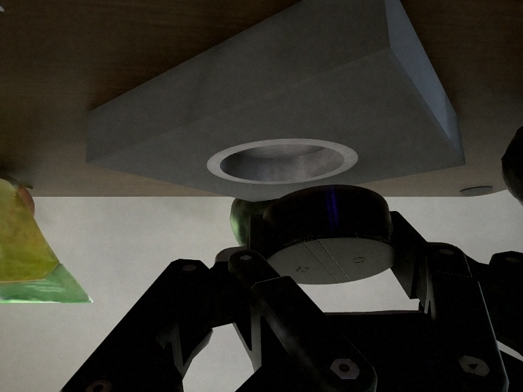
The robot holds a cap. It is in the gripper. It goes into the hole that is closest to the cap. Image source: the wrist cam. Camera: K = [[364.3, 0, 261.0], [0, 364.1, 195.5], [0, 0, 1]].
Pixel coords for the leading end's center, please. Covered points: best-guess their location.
[324, 217]
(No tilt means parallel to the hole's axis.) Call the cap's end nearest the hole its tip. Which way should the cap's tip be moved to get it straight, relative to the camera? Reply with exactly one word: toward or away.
toward
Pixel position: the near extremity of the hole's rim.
[276, 144]
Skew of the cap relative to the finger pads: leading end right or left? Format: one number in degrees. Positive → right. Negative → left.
0
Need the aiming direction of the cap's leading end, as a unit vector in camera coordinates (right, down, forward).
[-0.02, -0.86, 0.52]
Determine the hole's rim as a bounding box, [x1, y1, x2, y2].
[219, 144, 344, 181]
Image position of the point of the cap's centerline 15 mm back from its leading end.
[328, 248]
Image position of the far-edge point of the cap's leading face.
[323, 242]
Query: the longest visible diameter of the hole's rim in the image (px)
124
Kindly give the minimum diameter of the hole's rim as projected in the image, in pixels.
37
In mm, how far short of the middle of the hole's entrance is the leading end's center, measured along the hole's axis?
26 mm
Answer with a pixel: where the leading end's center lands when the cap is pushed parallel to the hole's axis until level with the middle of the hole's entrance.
[320, 162]
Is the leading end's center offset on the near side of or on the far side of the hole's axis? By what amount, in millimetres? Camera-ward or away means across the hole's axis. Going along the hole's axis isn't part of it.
1 mm to the near side
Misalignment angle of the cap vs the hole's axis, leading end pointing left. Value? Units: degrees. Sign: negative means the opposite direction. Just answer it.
2
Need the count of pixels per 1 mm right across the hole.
2.1
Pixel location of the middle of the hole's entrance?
[281, 165]
